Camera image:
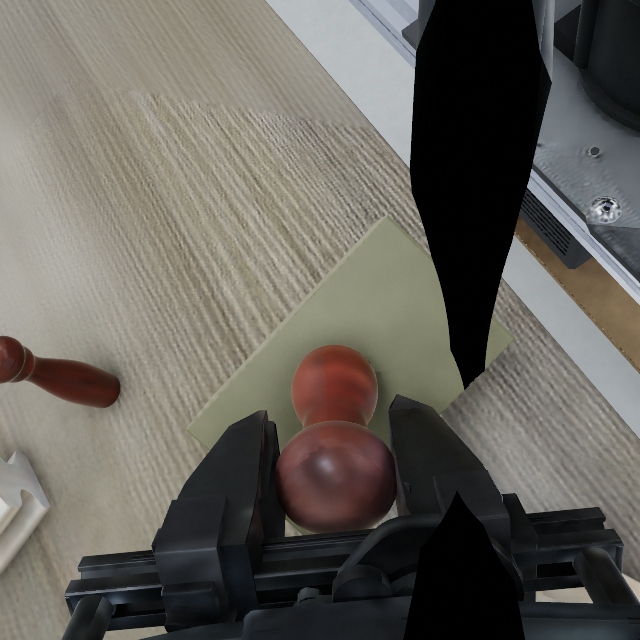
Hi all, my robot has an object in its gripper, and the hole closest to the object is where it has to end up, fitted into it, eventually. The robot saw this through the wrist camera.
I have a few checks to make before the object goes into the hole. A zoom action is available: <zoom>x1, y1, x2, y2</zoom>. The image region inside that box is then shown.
<zoom>190, 260, 510, 580</zoom>
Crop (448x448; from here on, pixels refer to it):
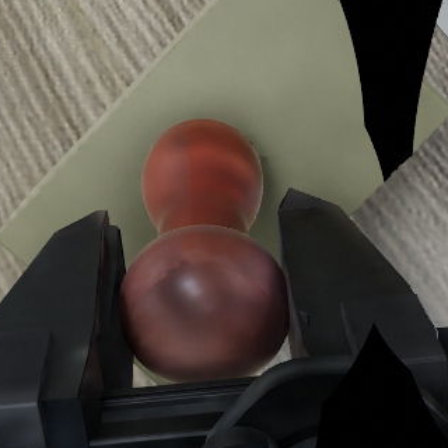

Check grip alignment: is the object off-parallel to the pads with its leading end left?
no

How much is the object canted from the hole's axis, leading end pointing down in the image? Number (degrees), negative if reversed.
-16

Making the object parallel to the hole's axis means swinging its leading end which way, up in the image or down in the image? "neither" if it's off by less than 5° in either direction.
down

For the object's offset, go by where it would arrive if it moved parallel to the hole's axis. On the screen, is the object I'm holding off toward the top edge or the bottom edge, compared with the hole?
top

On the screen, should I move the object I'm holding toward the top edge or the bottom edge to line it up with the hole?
bottom
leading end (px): (202, 167)
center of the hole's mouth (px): (203, 177)
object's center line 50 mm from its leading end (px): (204, 319)
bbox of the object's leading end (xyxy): [145, 116, 258, 216]
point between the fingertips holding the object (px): (201, 255)
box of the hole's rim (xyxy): [143, 119, 262, 235]

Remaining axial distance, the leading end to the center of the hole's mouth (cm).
Can't tell exactly when looking along the axis: roughly 0 to 1.8 cm. A look from the side would help.
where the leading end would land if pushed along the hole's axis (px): (201, 161)
